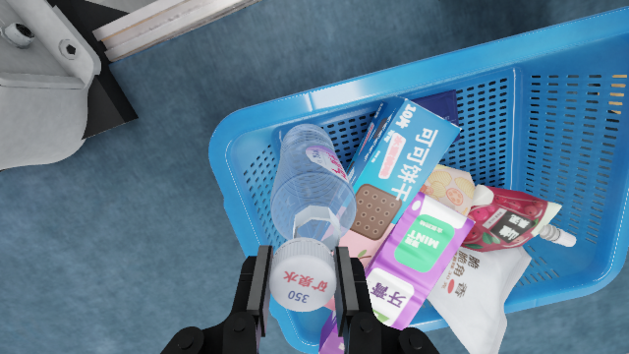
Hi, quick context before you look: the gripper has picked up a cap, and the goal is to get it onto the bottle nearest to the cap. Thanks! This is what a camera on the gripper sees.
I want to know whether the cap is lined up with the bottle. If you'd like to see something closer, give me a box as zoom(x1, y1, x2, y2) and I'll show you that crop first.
zoom(240, 200, 360, 320)
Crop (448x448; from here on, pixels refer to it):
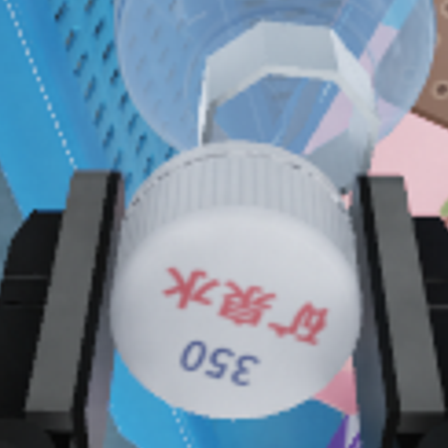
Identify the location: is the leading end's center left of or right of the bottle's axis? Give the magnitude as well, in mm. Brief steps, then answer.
Leading end at [237, 241], bottle at [288, 144]
Gap along the axis ≈ 8.7 mm
Pushed straight on, it lands at [236, 203]
Its miss has a component of 55.8 px left
Scale that way ≈ 6.74 px/mm
Offset = 55.8 / 6.74 = 8.3 mm
Final answer: 8.3 mm left
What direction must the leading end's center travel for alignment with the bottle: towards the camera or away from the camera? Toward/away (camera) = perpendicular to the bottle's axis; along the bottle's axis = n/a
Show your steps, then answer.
Leading end at [237, 241], bottle at [288, 144]
Gap along the axis ≈ 8.7 mm
Pushed straight on, it lands at [236, 203]
Its miss has a component of 55.1 px away from the camera
Scale that way ≈ 5.58 px/mm
Offset = 55.1 / 5.58 = 9.9 mm
Final answer: Towards
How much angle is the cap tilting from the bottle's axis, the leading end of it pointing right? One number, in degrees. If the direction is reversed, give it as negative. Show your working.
Leading end at [237, 241]
10 mm back along its center line: [236, 287]
If it were straight, that would be at [238, 292]
The difference has a component of 1.6 px left
At about 7.5 px/mm, that's 1.6 / 7.5 = 0.2 mm
Its back end leans asin(0.2 / 10) = 1° that way, so its leading end points right
Final answer: +1
